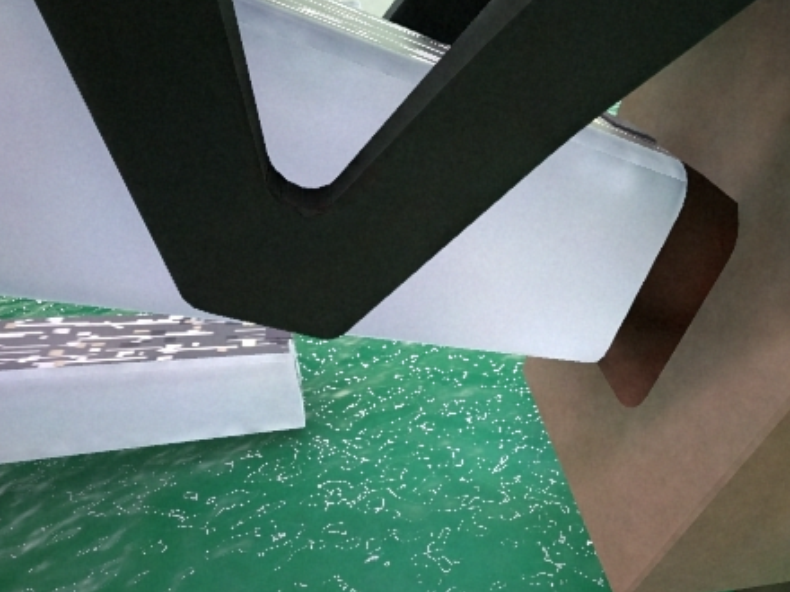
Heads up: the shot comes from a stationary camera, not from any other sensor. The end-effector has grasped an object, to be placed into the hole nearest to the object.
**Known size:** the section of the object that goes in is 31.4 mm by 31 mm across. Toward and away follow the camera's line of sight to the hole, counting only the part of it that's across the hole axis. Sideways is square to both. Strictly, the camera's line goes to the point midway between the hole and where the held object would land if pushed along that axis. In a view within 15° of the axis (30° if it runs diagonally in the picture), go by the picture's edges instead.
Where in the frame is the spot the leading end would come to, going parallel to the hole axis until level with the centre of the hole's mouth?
(621,242)

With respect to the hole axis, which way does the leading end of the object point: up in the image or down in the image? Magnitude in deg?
down, 1°

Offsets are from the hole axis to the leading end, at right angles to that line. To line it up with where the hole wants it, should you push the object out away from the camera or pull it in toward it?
Pull in

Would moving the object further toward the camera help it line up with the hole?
Yes

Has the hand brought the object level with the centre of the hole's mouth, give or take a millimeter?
no

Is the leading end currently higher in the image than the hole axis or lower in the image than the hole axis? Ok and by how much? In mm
higher, 4 mm

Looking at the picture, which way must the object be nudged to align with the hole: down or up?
Down

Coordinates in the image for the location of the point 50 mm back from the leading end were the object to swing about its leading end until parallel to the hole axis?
(218,148)

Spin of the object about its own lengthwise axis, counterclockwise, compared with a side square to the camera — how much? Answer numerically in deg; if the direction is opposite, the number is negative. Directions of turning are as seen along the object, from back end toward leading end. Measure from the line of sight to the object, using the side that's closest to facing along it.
-18

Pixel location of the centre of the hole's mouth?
(633,273)

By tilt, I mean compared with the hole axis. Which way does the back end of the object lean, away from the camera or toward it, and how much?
Toward the camera, 2 degrees.

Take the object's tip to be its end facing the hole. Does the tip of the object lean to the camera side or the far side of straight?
It leans to the far side, by 2°.

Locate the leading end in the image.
(597,237)

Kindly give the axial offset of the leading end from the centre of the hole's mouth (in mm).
5 mm
